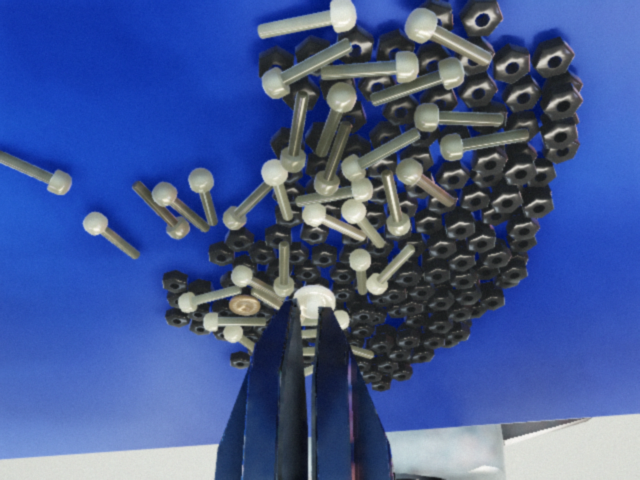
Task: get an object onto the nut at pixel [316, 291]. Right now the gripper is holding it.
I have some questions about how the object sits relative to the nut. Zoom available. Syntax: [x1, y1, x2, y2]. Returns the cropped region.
[210, 180, 390, 360]
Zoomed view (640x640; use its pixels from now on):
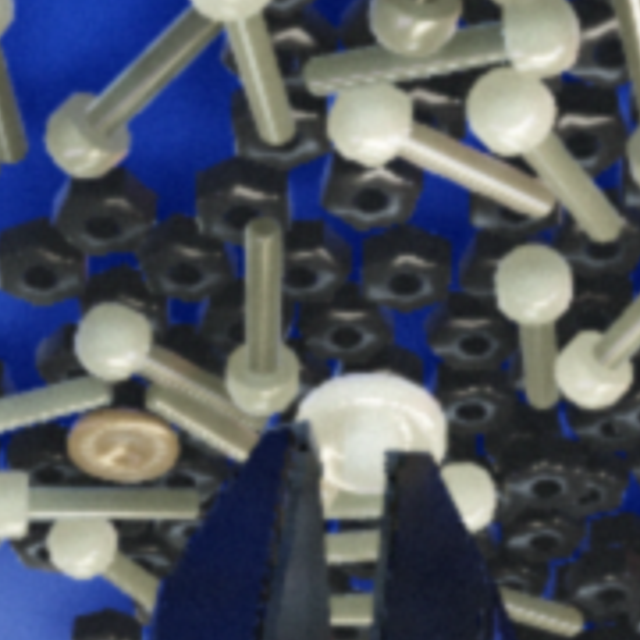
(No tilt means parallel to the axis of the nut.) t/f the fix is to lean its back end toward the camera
false
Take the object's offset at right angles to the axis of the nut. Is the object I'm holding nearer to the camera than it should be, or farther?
It's nearer than it should be.
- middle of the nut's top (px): (378, 396)
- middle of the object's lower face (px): (370, 427)
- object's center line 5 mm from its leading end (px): (368, 475)
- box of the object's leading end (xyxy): [296, 373, 445, 478]
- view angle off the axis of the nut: 53°
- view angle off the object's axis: 46°
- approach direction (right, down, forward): [0.00, -0.74, 0.67]
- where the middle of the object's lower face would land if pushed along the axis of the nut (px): (371, 263)
